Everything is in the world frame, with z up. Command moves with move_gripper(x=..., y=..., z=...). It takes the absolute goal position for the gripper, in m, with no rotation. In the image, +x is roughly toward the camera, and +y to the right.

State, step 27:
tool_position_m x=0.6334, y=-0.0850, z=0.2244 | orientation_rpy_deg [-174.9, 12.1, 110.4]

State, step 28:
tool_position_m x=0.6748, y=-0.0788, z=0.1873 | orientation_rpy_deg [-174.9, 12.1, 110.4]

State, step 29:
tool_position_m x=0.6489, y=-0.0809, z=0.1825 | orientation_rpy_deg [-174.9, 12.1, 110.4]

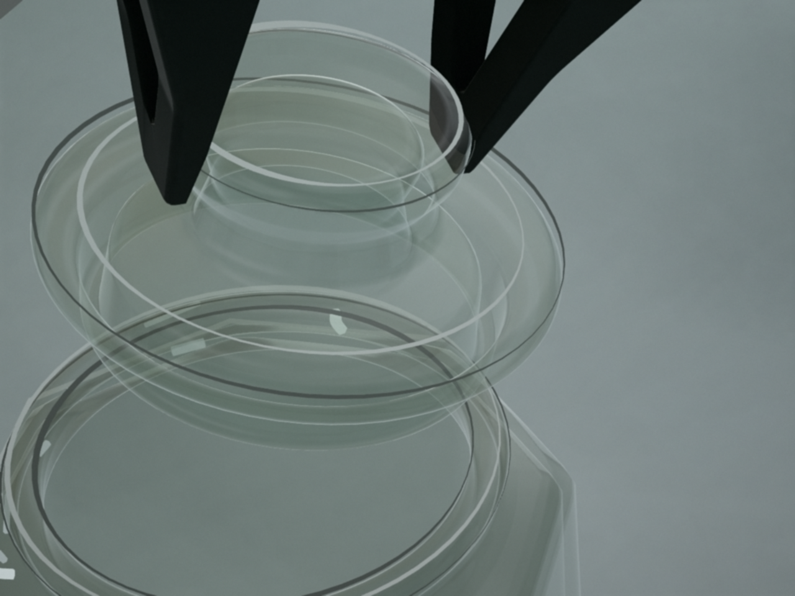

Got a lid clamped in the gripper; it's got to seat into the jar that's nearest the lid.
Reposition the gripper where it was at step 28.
move_gripper(x=0.6748, y=-0.0788, z=0.1873)
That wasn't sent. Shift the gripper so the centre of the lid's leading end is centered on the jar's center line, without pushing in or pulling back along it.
move_gripper(x=0.6587, y=-0.0888, z=0.1825)
